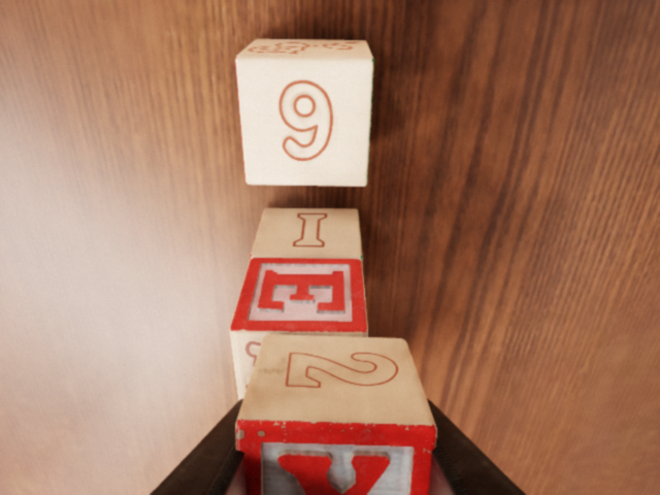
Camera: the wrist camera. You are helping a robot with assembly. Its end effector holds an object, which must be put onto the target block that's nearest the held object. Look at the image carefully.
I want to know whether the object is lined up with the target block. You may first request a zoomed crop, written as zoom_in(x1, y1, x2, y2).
zoom_in(160, 145, 510, 495)
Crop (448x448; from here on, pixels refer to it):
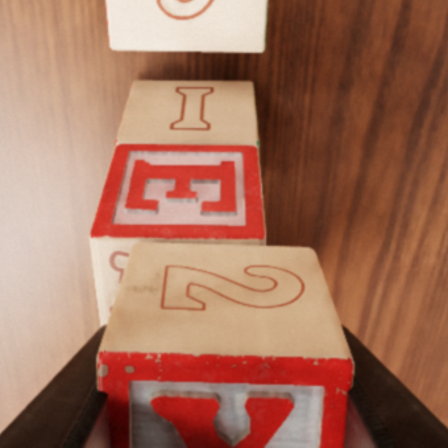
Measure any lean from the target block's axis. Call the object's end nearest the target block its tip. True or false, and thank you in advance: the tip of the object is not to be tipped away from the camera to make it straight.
True
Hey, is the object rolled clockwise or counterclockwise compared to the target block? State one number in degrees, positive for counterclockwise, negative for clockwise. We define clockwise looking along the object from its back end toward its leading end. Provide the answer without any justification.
-1
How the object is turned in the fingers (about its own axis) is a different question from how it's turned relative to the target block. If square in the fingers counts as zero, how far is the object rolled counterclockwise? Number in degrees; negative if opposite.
-1
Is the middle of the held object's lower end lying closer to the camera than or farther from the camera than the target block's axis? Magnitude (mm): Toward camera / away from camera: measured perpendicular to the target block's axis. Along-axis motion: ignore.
closer, 0.6 mm
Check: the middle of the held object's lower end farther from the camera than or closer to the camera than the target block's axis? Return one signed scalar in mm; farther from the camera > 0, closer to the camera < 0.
-0.6
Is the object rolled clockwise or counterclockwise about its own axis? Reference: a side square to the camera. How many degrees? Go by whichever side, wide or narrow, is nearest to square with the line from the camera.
clockwise, 2 deg
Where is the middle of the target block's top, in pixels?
(179, 304)
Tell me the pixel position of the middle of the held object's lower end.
(221, 324)
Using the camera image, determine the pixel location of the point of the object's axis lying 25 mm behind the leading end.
(221, 433)
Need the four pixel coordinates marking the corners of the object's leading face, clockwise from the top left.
(131, 240), (316, 245), (304, 403), (132, 398)
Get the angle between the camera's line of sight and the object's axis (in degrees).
32 deg
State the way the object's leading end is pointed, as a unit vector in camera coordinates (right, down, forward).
[0.00, -0.25, 0.97]
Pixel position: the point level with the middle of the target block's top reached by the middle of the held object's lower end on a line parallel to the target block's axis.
(221, 303)
